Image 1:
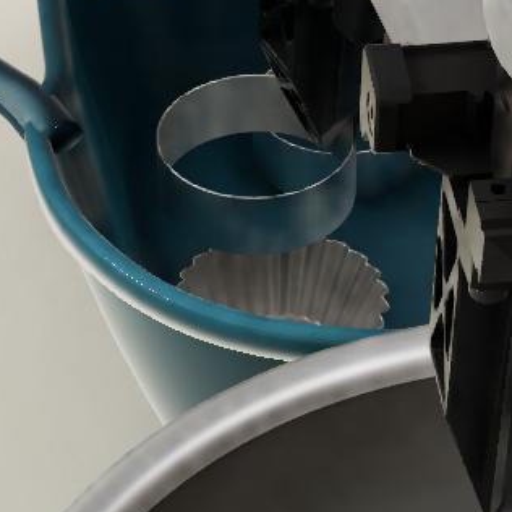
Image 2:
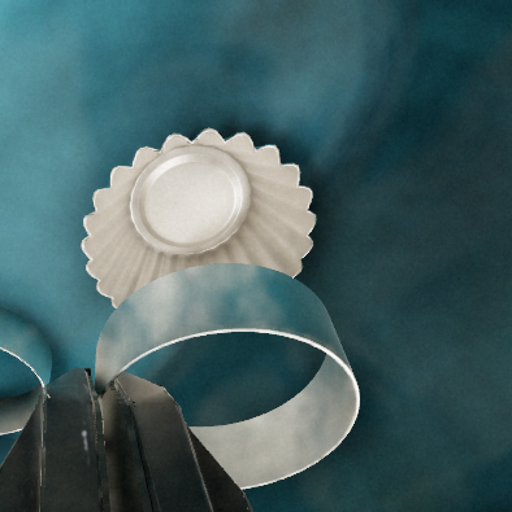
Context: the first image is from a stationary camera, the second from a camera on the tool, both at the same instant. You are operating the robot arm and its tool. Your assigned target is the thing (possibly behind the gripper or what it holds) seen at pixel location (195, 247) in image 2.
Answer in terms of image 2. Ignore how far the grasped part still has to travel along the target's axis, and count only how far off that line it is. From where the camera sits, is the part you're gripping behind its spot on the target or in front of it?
Behind

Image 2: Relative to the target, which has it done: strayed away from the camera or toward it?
away
